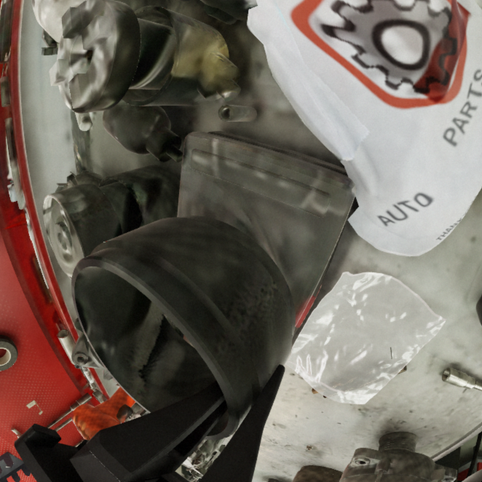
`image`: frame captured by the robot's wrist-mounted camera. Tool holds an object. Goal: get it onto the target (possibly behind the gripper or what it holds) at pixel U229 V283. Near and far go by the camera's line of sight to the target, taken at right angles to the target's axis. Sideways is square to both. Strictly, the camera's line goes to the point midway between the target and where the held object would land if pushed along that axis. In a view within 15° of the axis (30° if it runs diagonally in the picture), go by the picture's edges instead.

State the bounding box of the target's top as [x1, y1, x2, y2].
[170, 137, 350, 380]
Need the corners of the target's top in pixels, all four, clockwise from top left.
x=184, y=137, x=350, y=190, x=258, y=380, x=170, y=323
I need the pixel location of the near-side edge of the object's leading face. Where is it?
x=263, y=249
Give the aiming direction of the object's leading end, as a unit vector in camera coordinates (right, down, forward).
[0.58, -0.31, 0.76]
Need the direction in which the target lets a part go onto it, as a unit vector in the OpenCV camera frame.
[0.59, -0.36, 0.73]
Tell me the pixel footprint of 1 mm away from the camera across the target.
0.9
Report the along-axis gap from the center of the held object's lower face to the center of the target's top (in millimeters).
41 mm
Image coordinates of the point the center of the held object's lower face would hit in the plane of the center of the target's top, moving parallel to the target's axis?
x=239, y=272
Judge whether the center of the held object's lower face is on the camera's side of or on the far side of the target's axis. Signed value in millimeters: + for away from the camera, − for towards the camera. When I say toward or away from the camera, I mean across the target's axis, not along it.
-16
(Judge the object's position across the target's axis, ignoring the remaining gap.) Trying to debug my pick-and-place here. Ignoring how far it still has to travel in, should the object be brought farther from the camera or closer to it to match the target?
Farther
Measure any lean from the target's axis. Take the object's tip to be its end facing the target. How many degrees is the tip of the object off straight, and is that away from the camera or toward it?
3.2°, away from the camera
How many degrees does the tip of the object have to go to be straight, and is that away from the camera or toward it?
3.2°, toward the camera
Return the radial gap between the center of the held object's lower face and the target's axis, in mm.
16 mm
